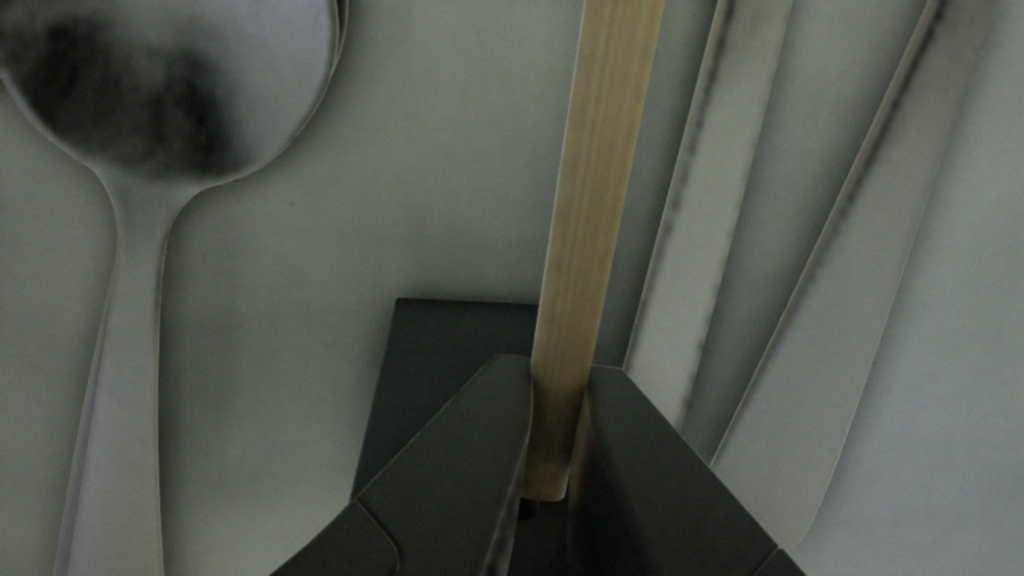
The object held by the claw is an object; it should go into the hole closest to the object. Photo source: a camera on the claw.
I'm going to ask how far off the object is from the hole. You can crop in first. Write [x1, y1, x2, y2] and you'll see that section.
[380, 290, 660, 570]
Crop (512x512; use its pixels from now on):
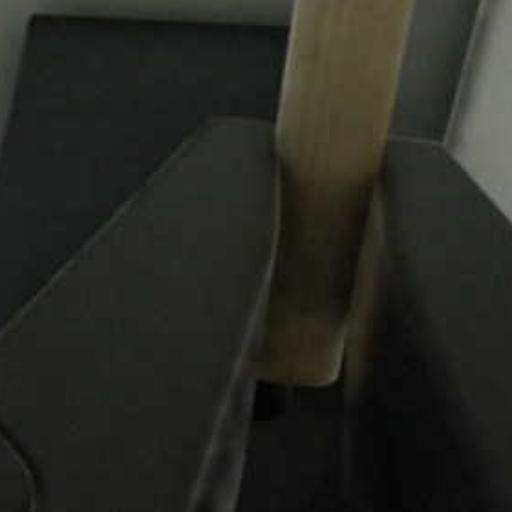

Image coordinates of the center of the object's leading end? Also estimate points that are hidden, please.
x=291, y=352

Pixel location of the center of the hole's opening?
x=226, y=372

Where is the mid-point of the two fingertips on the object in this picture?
x=332, y=175

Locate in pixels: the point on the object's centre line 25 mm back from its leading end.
x=342, y=63

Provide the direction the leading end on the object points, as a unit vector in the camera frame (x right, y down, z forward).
[-0.09, 0.73, 0.68]

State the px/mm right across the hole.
16.2

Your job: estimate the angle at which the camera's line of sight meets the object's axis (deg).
38°

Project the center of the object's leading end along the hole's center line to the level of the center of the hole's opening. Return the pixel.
x=290, y=377

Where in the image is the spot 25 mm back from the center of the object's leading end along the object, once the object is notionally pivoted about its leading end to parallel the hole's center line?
x=308, y=25

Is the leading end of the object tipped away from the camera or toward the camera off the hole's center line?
away

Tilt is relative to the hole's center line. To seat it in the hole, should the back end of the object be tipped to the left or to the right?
left

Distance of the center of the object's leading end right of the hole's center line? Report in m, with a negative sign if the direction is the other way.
0.0040

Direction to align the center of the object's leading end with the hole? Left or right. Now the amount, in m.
left, 0.0040 m
